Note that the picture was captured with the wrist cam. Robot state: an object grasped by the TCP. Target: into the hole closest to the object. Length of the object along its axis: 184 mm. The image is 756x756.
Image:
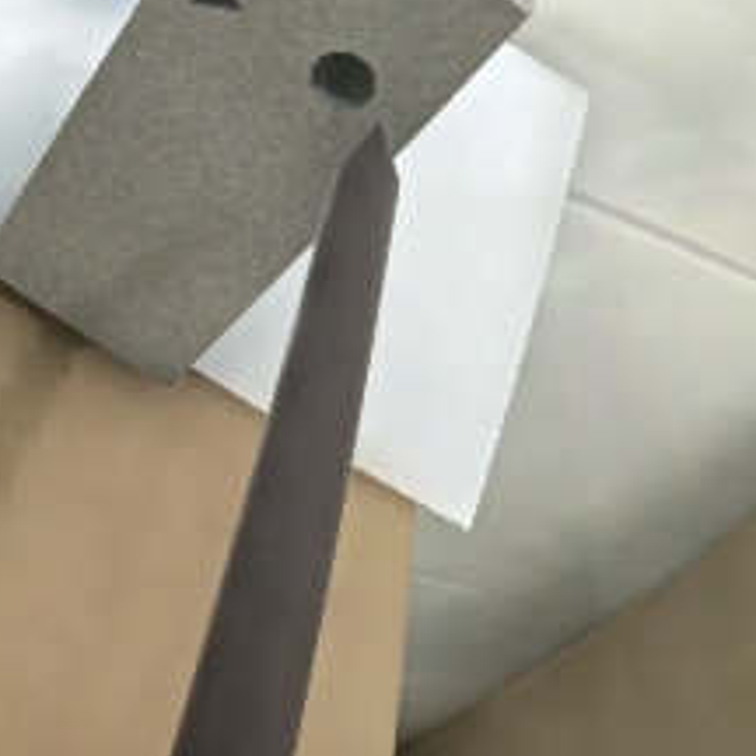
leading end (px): (379,124)
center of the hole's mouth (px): (342,81)
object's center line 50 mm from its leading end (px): (320,390)
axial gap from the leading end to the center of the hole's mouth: 11.5 mm
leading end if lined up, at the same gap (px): (326,122)
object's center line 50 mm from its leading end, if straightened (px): (297,405)
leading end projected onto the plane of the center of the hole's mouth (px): (391,82)

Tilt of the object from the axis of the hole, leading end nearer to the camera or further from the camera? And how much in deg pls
further, 3°

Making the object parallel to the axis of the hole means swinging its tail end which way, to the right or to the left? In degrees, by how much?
left, 2°

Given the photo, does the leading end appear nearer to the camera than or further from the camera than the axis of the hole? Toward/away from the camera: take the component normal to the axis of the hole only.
nearer

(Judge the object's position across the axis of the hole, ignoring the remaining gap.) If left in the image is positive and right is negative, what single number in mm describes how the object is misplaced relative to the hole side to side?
-6.8 mm

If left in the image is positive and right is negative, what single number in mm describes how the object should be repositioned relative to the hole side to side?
+6.8 mm
